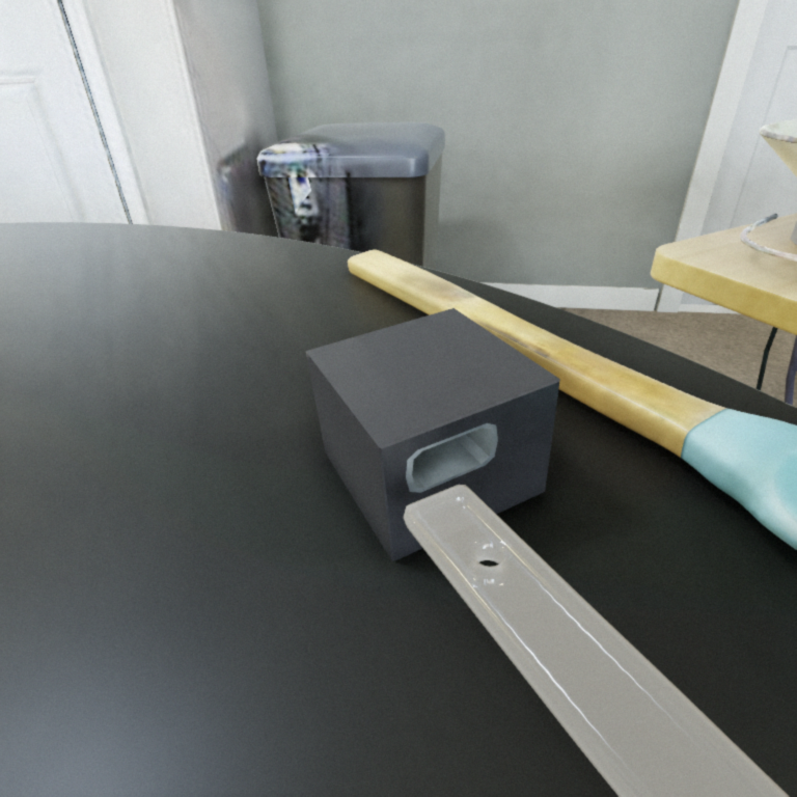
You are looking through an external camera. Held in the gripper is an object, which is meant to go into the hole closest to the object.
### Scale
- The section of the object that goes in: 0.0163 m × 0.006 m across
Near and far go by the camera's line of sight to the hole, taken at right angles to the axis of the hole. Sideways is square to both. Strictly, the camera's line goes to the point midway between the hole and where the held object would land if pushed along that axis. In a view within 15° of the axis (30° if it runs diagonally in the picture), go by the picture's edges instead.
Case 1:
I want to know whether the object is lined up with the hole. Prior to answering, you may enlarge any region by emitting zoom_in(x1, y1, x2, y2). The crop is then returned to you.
zoom_in(200, 430, 540, 770)
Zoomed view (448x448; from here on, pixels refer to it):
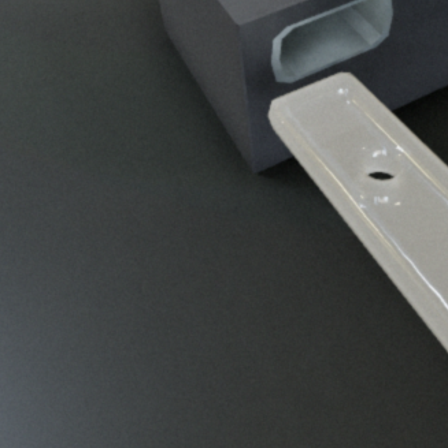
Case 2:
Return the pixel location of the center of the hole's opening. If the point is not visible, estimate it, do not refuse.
(334, 37)
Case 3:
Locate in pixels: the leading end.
(306, 94)
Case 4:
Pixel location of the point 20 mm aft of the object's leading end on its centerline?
(379, 176)
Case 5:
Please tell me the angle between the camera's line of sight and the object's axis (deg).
49.0
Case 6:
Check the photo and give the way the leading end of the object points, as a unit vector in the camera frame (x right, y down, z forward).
[-0.46, -0.42, 0.78]
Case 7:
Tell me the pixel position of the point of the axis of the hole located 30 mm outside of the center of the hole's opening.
(447, 159)
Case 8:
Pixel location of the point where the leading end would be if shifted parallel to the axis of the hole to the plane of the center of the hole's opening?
(285, 66)
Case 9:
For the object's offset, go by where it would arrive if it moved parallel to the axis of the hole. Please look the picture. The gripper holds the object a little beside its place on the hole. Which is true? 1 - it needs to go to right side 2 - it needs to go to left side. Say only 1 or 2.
1
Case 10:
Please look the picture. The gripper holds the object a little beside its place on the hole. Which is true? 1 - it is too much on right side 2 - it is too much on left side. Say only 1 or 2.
2
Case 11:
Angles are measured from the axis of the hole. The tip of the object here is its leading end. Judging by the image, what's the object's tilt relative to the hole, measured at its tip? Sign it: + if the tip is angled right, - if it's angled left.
-2.7°
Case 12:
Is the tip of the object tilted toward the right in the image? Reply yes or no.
no
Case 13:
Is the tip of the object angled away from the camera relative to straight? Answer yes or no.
yes
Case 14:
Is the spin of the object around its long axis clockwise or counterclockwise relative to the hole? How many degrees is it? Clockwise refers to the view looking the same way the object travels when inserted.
2.7° clockwise
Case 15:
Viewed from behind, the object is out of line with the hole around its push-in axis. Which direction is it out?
Clockwise
